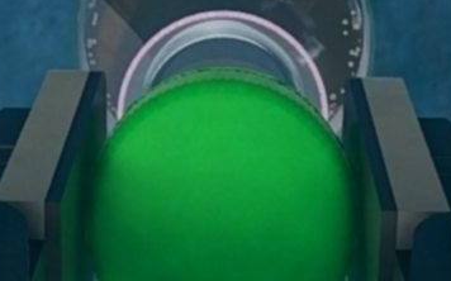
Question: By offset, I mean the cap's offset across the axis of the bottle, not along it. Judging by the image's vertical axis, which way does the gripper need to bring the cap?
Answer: Down
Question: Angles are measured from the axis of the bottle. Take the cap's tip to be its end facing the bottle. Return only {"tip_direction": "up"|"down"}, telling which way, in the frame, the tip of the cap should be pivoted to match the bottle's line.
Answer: {"tip_direction": "up"}
